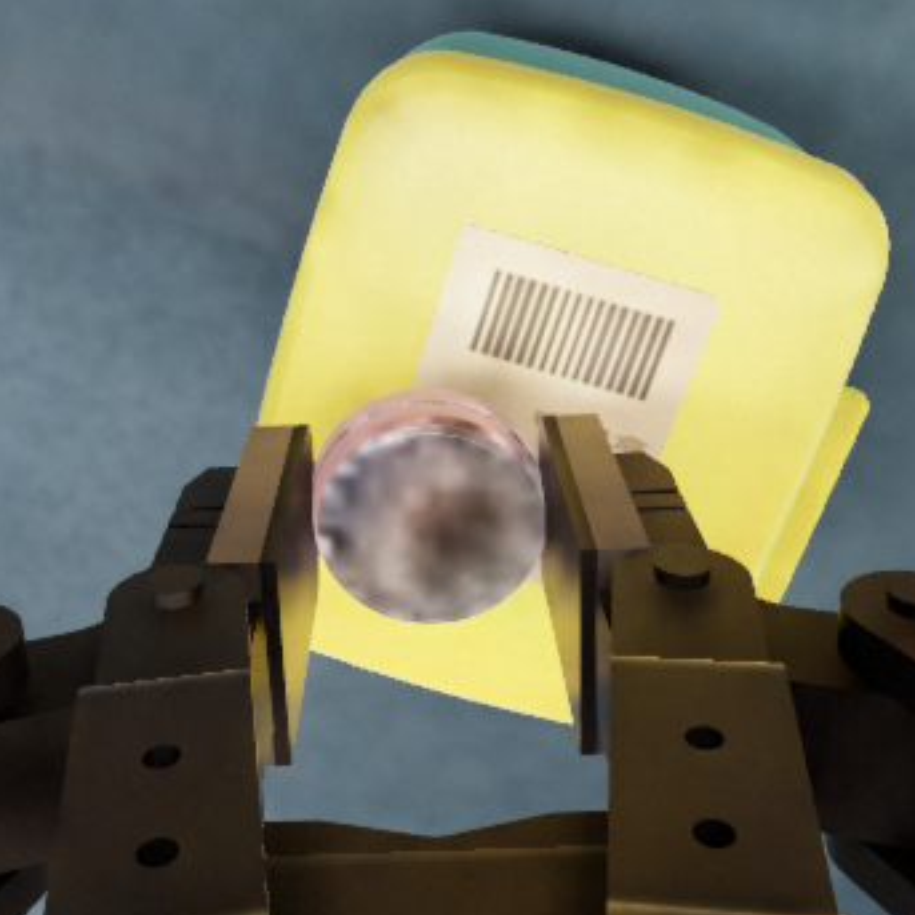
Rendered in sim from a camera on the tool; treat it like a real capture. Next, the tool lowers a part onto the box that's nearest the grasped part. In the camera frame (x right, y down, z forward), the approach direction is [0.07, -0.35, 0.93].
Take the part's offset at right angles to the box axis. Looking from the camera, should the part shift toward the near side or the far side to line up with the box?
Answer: Near side
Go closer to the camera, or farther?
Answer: Closer.
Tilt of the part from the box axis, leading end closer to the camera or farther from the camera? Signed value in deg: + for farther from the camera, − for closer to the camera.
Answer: 1
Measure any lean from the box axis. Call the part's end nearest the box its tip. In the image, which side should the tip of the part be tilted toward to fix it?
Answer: Right
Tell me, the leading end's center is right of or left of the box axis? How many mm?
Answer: 13.8 mm left
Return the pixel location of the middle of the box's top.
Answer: [537, 446]
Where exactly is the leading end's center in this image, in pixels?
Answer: [426, 492]
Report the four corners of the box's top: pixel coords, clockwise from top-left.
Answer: [394, 119], [863, 258], [658, 724], [254, 610]
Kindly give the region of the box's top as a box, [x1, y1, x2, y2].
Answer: [254, 119, 863, 724]
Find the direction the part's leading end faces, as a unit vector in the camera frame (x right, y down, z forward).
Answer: [0.00, -0.34, 0.94]
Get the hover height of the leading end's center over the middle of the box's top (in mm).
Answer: 11.8
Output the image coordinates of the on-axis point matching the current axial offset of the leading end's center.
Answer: [539, 491]
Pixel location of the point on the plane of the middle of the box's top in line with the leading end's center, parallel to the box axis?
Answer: [431, 448]
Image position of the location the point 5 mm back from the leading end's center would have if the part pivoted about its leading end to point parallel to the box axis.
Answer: [423, 513]
